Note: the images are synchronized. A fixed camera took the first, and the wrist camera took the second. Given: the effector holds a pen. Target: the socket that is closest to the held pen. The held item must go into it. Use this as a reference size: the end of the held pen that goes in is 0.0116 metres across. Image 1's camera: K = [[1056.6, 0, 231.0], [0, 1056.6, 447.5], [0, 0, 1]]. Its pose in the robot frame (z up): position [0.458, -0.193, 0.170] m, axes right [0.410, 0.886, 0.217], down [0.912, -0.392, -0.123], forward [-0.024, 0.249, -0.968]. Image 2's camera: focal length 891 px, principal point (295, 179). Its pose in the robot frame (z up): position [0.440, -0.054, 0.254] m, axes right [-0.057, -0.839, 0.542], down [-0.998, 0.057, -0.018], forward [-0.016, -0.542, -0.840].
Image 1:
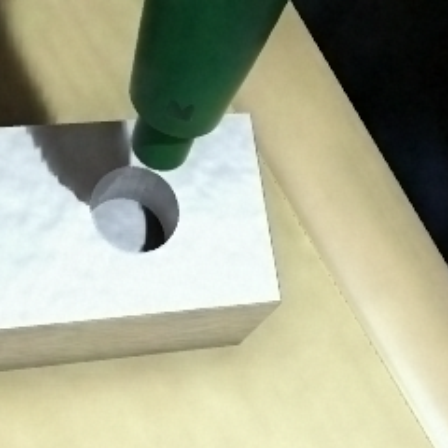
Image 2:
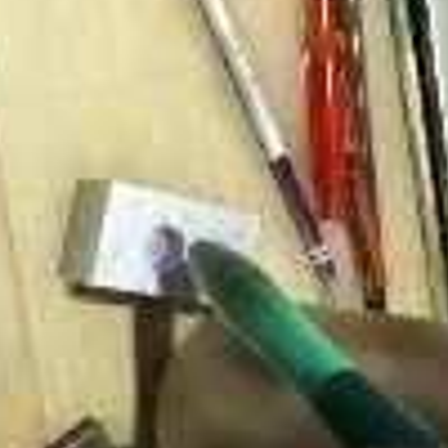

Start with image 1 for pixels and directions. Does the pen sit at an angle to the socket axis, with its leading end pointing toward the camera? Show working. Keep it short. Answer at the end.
If it were straight, the pen would be seen about 24° from end-on
It's seen about 41° from end-on
Its tail end leans 41 - 24 = 17° away from the camera, so its leading end points toward the camera
Final answer: yes

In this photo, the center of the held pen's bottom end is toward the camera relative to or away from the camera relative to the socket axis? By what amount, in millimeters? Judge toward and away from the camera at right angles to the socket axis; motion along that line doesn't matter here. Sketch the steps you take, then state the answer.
Image 1: leading end at (157, 152), socket at (135, 209)
Image 2: leading end at (200, 250), socket at (165, 248)
Let g be the gap along the axis, d the offset away from image 1's camera, and s the offset to the right in image 1
s ≈ 0.1 mm
In image 1 it looks 7.2 mm out along the axis: 0.36 g + 0.93 d = 7.2
In image 2 it looks 8.9 mm out along the axis: 0.42 g - 0.49 d - 0.77 s = 8.9
Solving: g = 20.9 mm, d = -0.4 mm
Final answer: toward, 0.4 mm

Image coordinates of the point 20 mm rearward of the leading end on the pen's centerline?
(202, 30)

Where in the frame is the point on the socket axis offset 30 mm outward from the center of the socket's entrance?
(169, 117)

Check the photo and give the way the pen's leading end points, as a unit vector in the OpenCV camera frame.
[-0.29, 0.39, 0.87]

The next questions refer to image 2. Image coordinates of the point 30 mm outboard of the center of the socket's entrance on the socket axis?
(216, 253)

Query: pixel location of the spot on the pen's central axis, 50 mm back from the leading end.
(266, 318)

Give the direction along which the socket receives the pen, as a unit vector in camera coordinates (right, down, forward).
[-0.54, 0.02, 0.84]

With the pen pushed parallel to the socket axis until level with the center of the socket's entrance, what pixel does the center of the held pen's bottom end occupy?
(165, 246)

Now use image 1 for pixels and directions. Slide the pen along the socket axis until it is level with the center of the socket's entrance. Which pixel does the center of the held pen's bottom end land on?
(134, 211)
